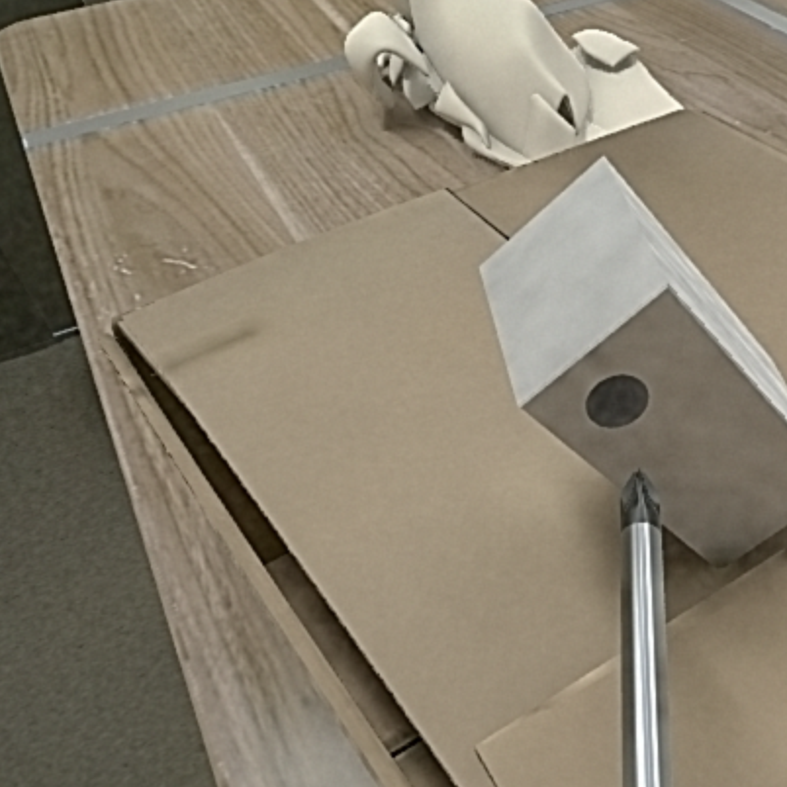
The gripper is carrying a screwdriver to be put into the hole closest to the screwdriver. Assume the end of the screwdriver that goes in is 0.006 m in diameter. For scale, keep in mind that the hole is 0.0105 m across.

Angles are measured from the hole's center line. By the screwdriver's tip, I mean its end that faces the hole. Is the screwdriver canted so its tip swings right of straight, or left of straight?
Right
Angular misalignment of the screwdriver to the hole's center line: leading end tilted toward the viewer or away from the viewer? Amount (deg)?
4 deg away
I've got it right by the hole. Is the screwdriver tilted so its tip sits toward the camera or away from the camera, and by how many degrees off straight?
Tip away from the camera, 4°
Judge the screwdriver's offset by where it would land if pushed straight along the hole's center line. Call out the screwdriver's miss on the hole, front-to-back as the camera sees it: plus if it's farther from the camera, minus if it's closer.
+4 mm
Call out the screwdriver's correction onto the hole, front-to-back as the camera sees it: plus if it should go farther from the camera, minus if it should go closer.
-4 mm
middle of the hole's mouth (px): x=617, y=401
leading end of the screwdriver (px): x=639, y=472
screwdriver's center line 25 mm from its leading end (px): x=642, y=594
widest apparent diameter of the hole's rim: 65 px
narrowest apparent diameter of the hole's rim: 51 px
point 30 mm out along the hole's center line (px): x=667, y=531
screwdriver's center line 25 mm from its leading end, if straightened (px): x=684, y=591
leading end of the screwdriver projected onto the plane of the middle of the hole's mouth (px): x=619, y=420
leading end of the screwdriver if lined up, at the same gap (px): x=637, y=454
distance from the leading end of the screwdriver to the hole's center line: 4 mm
